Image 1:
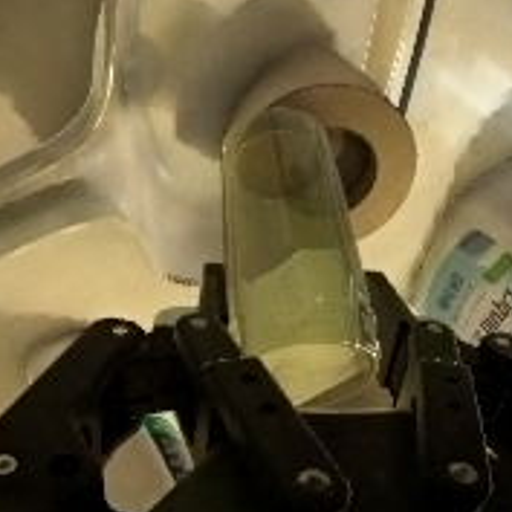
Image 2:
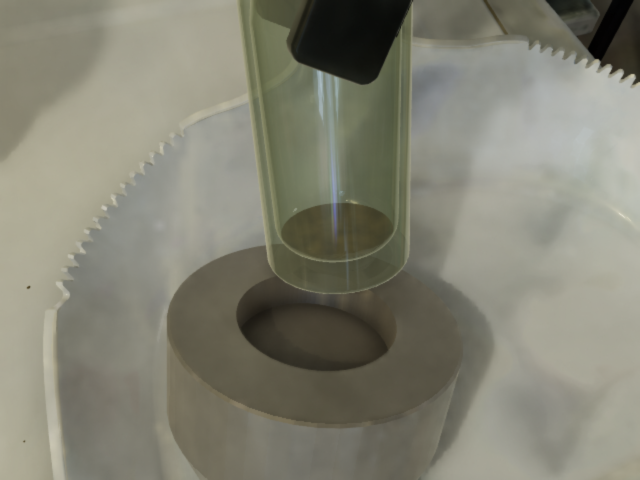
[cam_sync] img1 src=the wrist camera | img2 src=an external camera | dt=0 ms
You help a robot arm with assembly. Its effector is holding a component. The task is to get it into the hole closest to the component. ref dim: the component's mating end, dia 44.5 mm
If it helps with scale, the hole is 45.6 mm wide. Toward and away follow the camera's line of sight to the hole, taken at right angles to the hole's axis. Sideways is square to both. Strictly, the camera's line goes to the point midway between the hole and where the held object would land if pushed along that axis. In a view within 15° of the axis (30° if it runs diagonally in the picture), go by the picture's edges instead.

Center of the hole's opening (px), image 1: (327,174)
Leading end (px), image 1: (275,151)
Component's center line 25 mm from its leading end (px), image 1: (281,193)
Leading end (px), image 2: (338,255)
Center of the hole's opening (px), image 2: (317,316)
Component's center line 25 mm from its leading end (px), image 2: (334,184)
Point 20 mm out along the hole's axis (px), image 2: (325,256)
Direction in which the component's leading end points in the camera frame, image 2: [0.06, 0.85, 0.52]
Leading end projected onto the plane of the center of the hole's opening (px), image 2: (336,268)
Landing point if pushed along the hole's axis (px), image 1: (274,146)

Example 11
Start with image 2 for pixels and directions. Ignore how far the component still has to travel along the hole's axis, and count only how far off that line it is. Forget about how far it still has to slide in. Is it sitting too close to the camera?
No

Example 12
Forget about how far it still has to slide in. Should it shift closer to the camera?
Yes

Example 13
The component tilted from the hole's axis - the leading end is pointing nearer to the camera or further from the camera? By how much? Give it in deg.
Further, 2.9°

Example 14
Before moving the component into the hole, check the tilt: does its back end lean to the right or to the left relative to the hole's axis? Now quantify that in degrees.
Left, 9.8°

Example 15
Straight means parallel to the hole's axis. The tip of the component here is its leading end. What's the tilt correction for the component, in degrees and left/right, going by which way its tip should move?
9.8° left

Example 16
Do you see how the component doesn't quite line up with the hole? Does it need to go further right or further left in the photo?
It needs to go further left.

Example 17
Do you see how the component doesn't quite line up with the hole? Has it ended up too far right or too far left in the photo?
It's ended up too far right.

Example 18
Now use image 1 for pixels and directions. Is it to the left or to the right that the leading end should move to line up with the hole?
Right

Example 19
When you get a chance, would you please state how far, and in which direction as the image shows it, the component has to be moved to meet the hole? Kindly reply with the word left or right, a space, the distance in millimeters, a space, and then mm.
right 17.5 mm

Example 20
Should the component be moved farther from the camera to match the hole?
Yes
